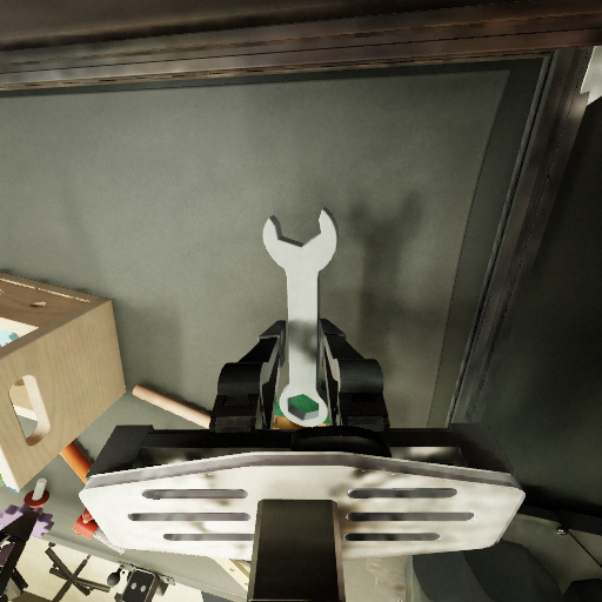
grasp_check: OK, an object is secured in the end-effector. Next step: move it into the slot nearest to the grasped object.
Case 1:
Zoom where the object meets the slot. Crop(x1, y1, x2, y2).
crop(190, 250, 440, 500)
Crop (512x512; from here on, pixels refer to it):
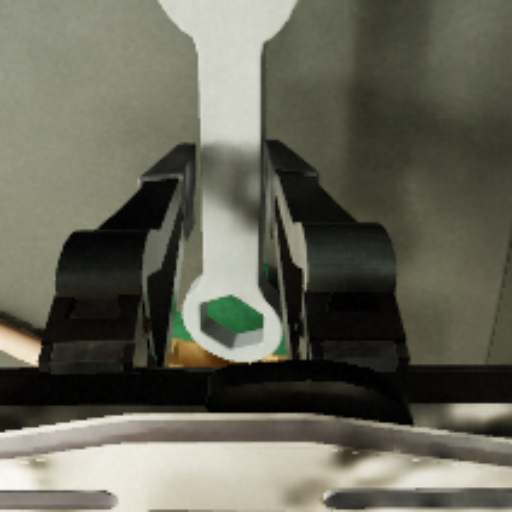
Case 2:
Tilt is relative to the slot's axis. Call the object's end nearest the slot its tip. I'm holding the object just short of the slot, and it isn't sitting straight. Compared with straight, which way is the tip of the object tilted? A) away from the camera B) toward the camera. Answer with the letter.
A
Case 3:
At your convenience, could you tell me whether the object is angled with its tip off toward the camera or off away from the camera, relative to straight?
Away
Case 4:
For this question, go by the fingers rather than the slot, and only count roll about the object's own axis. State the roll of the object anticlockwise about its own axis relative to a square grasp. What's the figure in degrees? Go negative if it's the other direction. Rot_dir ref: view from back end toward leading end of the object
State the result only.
-14
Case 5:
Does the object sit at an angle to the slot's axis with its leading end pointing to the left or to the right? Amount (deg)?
Left, 1 degree
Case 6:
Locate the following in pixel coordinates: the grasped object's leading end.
[235, 353]
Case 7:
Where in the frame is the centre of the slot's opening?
[223, 360]
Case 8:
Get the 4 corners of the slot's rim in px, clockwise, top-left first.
[177, 340], [278, 357], [272, 381], [167, 363]
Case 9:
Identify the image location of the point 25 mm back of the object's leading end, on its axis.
[234, 303]
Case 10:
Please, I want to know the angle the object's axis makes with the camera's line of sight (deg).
43 degrees
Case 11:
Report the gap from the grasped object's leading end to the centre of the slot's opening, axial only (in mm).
4.3 mm
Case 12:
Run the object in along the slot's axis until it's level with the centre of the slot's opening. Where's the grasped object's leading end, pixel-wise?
[235, 361]
